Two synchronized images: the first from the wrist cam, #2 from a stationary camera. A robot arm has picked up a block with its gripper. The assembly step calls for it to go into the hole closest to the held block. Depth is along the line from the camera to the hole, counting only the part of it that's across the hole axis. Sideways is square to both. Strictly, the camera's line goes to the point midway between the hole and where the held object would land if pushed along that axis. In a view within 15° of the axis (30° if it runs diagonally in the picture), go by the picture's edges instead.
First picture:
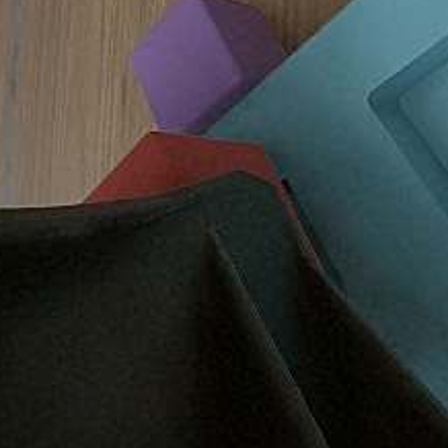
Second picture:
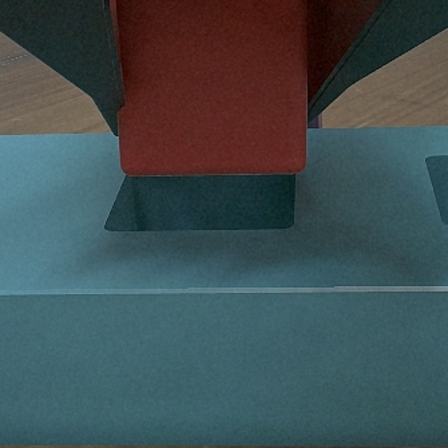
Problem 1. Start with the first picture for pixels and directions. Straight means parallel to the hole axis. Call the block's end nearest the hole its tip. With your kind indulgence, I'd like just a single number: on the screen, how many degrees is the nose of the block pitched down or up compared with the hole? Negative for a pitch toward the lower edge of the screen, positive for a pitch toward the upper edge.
-8°
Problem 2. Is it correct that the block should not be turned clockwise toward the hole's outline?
No
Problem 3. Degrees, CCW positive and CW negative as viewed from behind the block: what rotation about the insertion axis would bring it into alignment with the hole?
-2°
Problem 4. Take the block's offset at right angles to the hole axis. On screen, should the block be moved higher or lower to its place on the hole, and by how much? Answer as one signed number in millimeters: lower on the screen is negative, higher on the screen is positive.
-6.6 mm
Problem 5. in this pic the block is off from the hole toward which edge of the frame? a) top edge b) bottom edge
a
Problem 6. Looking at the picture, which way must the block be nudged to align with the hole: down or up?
Down
